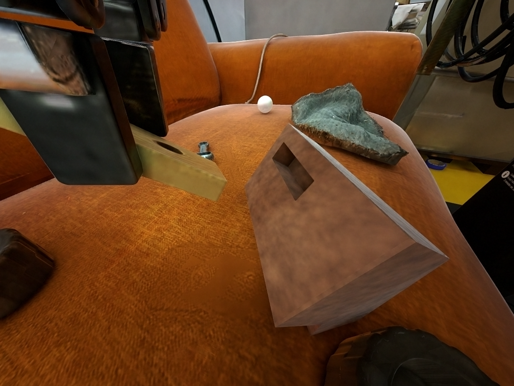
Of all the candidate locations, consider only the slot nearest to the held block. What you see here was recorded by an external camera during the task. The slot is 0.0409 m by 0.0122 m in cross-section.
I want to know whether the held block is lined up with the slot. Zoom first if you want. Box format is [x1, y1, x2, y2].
[110, 20, 400, 310]
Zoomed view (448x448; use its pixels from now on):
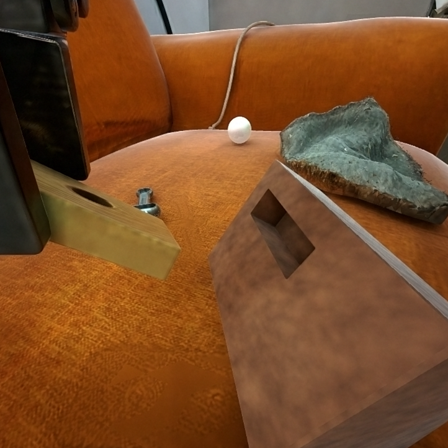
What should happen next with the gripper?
Turn the held block 18 degrees clockwise, as seen from its tail end. Shift the held block 21.3 mm toward the top of the picture and 15.3 mm nearer to the camera. Then push it straight in.
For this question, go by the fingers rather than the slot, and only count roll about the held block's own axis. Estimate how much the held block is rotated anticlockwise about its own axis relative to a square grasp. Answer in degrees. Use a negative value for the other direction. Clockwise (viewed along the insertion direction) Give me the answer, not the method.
18
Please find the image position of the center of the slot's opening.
[276, 227]
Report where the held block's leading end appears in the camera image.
[164, 245]
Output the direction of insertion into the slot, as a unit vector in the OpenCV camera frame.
[0.82, 0.33, 0.47]
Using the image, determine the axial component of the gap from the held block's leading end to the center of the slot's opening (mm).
28.1 mm
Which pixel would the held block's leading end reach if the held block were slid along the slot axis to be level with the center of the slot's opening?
[231, 271]
